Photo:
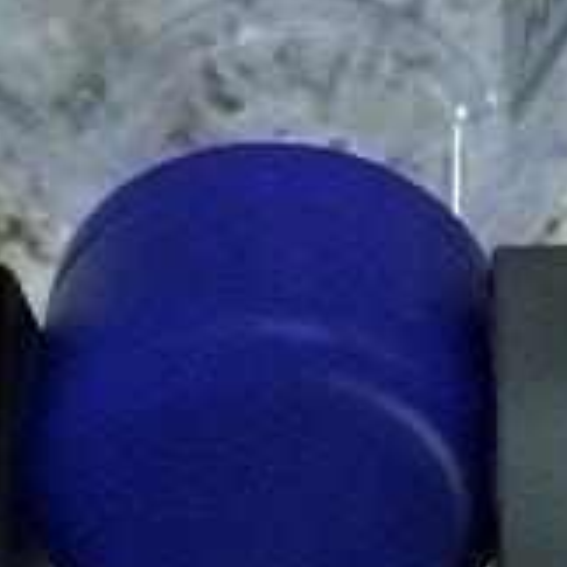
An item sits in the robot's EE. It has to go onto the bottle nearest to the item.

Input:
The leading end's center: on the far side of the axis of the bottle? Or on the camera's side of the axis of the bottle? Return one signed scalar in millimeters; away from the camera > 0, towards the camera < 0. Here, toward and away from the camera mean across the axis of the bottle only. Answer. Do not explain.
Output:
-2.2
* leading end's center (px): [277, 333]
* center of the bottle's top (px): [290, 290]
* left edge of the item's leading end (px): [45, 311]
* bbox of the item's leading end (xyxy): [48, 137, 505, 502]
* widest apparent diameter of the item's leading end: 458 px
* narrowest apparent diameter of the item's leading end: 364 px
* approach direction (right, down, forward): [0.04, -0.61, 0.79]
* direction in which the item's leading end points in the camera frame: [0.03, -0.62, 0.79]
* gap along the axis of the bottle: 7.9 mm
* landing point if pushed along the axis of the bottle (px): [284, 264]
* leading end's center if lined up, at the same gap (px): [283, 360]
